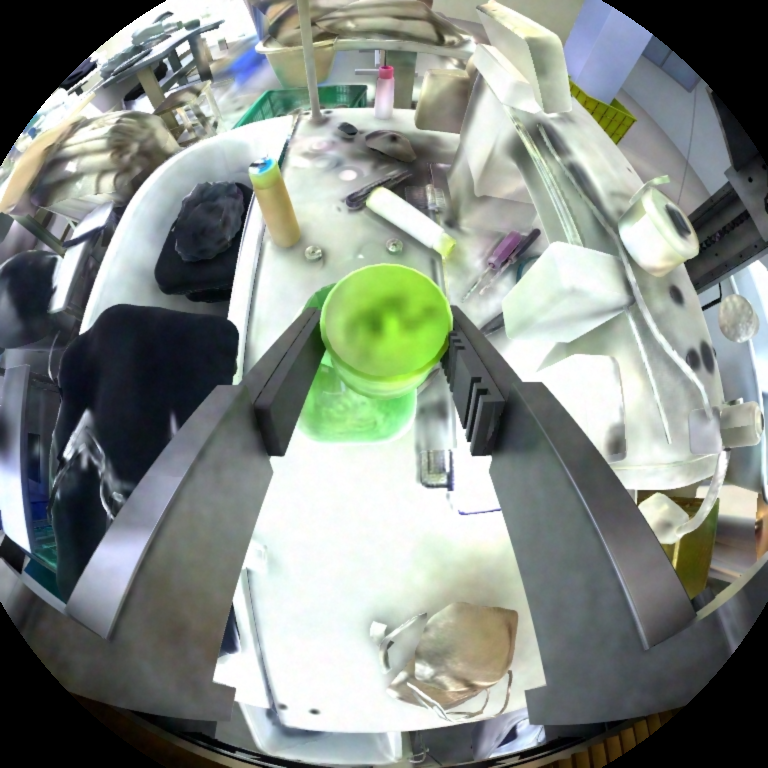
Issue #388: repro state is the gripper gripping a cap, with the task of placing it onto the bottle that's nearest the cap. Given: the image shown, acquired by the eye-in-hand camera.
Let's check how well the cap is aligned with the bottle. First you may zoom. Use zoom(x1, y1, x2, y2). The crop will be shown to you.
zoom(250, 190, 520, 460)
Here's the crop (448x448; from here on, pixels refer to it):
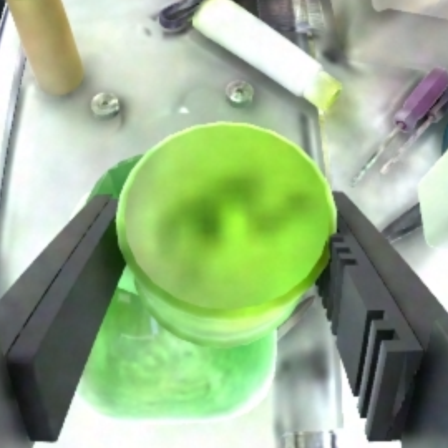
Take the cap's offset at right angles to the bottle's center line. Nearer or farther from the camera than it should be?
nearer
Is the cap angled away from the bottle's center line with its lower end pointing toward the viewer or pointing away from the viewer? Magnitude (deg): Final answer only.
away, 1°
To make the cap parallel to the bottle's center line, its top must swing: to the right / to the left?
right
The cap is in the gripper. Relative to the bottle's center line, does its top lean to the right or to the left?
left
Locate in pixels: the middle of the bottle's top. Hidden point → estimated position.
[148, 206]
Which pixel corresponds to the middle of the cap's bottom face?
[219, 261]
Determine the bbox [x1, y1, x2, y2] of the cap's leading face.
[133, 183, 306, 348]
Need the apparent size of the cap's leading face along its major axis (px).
173 px
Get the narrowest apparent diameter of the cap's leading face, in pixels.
164 px
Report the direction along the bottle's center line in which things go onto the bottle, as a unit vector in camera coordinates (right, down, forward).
[-0.05, 0.20, 0.98]
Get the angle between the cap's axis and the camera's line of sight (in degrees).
17°
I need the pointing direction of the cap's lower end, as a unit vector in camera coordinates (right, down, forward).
[0.02, 0.17, 0.99]
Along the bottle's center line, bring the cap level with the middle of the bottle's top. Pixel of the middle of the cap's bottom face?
[218, 267]
